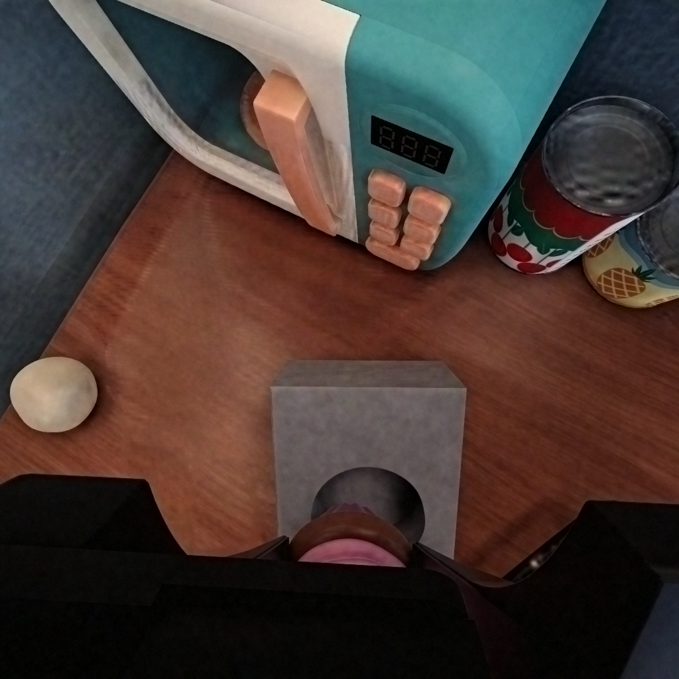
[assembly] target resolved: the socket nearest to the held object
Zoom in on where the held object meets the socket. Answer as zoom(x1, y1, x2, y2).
zoom(180, 360, 440, 620)
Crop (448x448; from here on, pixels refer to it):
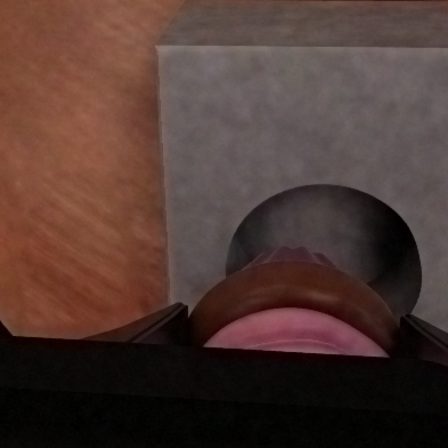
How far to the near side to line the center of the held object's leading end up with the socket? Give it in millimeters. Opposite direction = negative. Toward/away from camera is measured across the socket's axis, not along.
-0.3
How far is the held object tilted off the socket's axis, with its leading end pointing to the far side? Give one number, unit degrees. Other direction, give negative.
-0.7
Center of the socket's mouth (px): (323, 273)
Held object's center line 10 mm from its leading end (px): (292, 318)
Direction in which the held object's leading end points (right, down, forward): [0.03, -0.23, 0.97]
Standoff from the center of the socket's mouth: 5.8 mm
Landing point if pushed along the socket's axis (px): (292, 271)
